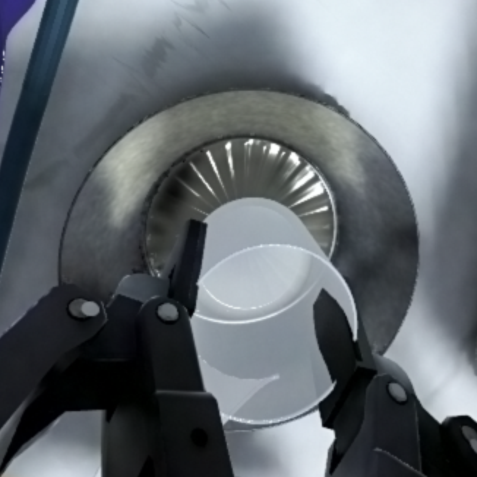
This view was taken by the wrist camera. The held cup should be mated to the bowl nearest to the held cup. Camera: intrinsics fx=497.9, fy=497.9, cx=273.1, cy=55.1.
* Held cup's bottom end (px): (250, 256)
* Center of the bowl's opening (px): (246, 266)
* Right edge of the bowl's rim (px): (416, 234)
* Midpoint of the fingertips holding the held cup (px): (258, 267)
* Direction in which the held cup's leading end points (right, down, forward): [-0.15, -0.03, 0.99]
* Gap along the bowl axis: 4.5 mm
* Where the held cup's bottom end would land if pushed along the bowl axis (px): (249, 250)
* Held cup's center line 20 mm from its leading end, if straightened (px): (254, 288)
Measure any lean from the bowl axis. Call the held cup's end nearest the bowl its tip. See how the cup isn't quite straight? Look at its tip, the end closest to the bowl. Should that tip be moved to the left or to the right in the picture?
Right
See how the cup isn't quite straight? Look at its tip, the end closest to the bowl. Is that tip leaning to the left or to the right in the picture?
Left
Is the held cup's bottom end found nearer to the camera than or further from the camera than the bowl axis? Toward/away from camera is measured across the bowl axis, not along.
Nearer
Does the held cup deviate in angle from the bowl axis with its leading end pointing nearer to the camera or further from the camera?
Further
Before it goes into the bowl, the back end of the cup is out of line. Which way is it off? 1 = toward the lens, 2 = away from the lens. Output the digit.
1
